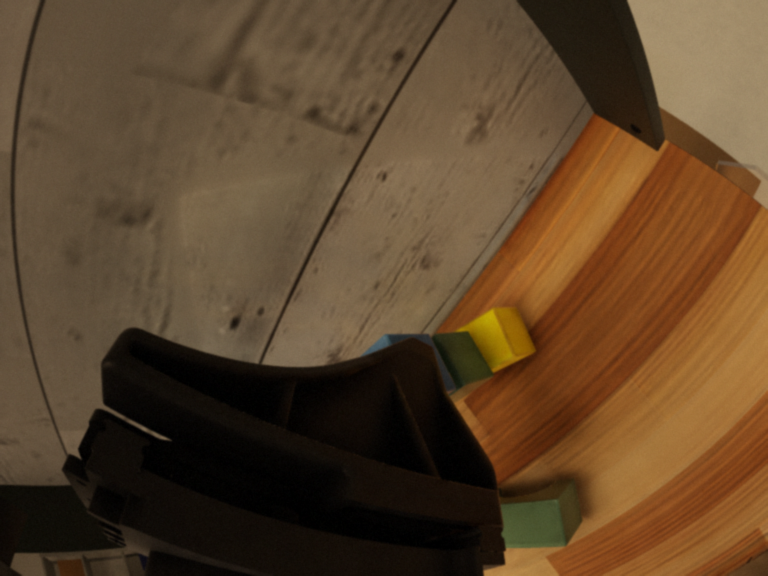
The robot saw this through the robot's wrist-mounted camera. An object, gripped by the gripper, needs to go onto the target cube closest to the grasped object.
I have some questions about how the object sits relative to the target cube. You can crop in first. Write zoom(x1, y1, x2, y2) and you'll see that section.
zoom(380, 300, 510, 430)
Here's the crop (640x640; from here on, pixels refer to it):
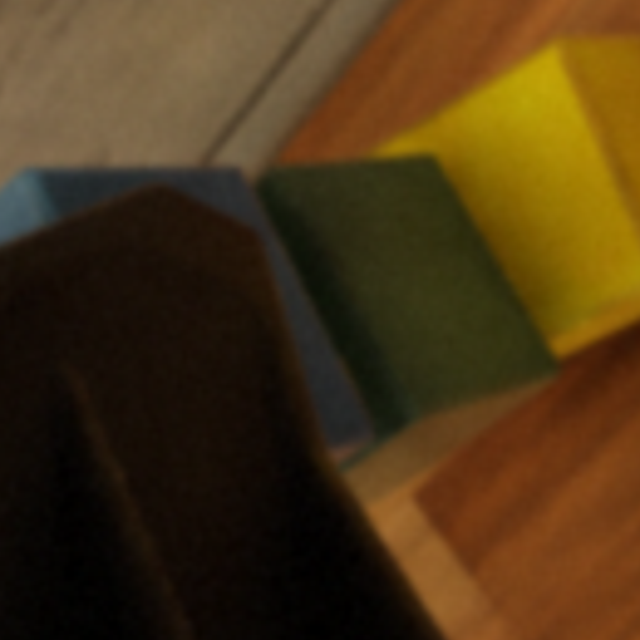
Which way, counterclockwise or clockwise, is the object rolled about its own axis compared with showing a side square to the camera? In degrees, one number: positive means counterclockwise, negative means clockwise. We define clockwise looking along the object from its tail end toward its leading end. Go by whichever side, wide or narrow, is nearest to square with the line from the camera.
22
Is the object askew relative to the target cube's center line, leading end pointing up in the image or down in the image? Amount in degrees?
Down, 2°
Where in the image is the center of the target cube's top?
(246, 363)
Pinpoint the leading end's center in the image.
(209, 370)
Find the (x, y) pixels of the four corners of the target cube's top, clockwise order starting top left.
(95, 314), (272, 158), (419, 418), (219, 557)
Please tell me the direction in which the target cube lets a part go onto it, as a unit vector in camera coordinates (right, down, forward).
[0.72, 0.05, 0.69]
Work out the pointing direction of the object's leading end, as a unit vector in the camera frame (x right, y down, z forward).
[0.71, 0.09, 0.70]
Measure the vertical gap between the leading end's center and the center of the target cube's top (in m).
0.008 m
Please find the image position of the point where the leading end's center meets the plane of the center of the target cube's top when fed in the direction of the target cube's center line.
(258, 360)
